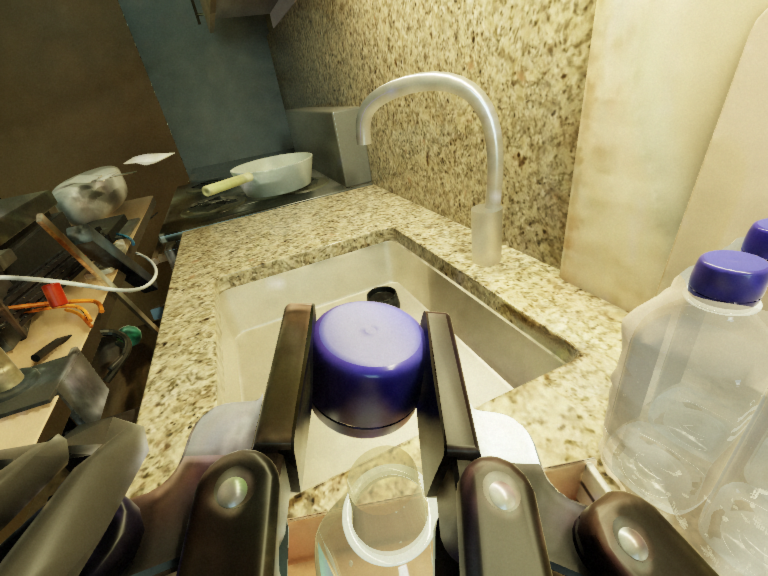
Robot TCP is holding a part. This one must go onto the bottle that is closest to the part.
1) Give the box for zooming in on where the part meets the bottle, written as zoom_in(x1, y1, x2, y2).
zoom_in(240, 286, 530, 576)
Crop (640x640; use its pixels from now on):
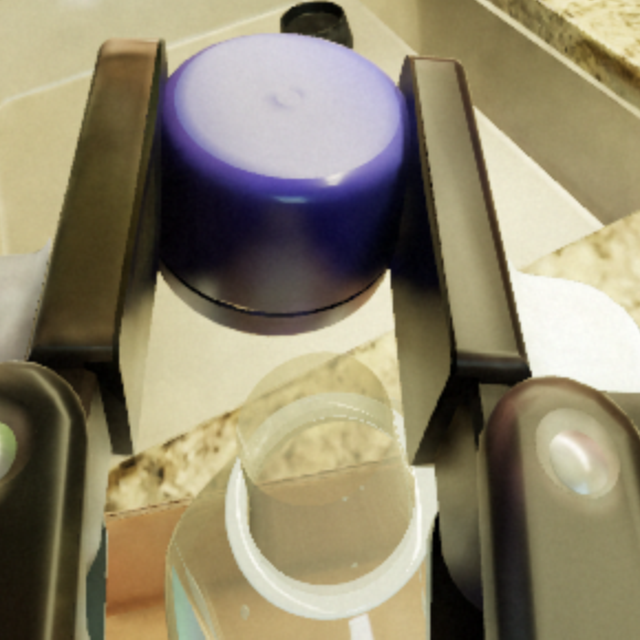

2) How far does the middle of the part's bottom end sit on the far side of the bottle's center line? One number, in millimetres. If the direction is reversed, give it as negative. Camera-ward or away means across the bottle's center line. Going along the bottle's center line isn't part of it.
+1.5

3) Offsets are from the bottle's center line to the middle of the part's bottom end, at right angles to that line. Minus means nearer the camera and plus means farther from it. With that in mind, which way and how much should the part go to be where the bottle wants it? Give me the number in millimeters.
-1.5 mm

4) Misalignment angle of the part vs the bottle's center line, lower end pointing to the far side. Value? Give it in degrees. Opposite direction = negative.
+5.1

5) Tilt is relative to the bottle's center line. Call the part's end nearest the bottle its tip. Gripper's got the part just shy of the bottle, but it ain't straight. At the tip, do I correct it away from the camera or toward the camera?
Toward

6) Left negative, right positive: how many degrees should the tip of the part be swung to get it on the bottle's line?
13.4°

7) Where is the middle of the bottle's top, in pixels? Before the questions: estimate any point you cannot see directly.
(314, 421)

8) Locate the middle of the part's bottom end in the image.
(272, 235)

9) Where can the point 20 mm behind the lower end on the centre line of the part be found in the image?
(286, 109)

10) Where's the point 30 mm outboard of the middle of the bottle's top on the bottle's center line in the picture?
(280, 279)

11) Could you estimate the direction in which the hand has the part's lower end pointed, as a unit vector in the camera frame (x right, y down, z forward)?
[-0.11, 0.84, 0.53]

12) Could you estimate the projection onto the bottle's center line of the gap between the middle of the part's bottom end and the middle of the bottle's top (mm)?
36.2 mm

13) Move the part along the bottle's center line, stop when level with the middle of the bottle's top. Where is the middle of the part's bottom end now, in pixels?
(313, 411)

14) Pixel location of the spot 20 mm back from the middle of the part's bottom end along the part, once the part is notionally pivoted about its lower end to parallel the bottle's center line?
(242, 106)

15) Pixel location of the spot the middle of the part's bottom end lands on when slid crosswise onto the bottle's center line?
(272, 244)
